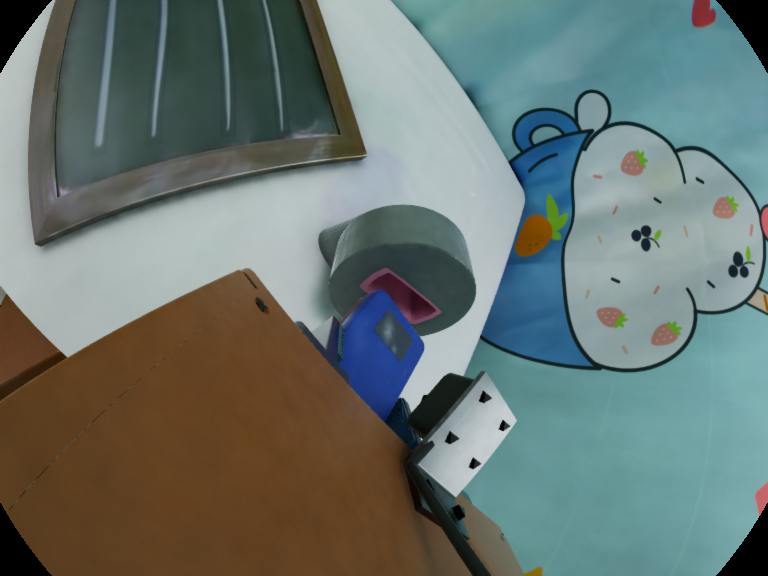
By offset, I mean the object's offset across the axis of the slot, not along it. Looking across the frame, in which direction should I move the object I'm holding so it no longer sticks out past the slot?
To the right.
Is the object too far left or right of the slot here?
left
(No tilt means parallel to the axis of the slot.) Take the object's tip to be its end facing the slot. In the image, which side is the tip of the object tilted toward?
Right
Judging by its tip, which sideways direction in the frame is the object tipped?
Right
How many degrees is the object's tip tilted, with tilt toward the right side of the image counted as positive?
24°
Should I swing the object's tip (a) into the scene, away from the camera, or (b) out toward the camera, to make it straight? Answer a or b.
b
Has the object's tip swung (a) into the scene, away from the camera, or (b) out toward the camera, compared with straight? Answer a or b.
a
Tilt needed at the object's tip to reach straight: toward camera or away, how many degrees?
Toward, 12°
